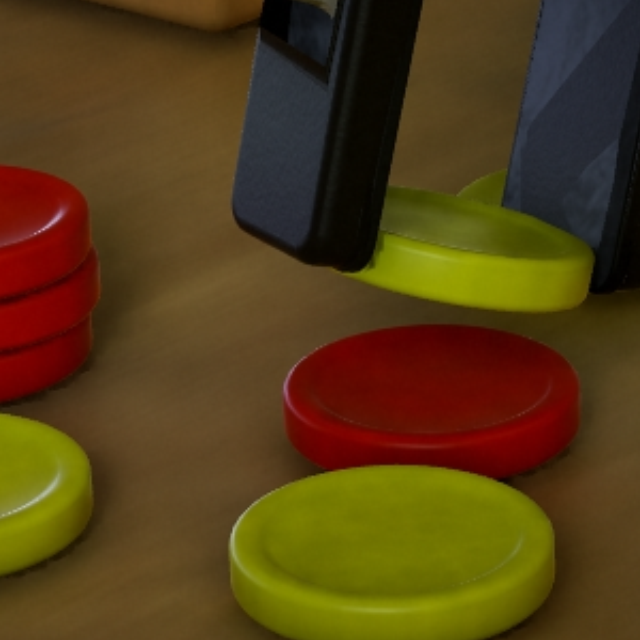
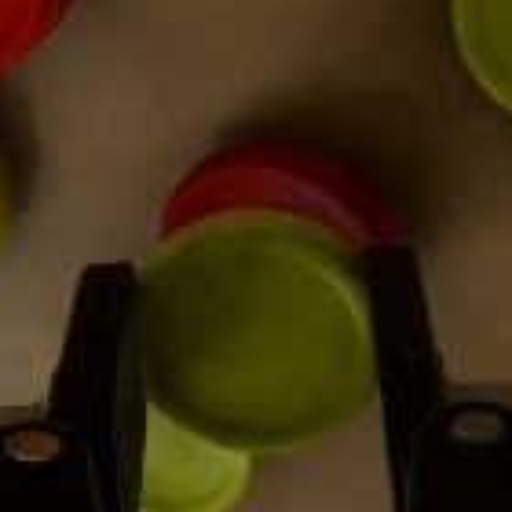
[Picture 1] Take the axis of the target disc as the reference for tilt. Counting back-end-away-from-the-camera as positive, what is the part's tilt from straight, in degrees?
10 degrees
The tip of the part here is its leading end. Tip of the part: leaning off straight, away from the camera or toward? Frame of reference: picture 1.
Toward
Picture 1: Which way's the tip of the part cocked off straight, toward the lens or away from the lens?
Toward
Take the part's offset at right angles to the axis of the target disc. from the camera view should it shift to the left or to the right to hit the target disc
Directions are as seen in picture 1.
to the left
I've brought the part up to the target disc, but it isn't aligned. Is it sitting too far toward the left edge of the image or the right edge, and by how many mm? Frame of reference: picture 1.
The right edge, 1 mm
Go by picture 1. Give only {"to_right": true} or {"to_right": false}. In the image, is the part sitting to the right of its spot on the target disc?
{"to_right": true}
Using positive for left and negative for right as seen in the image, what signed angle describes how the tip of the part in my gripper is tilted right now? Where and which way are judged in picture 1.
13°
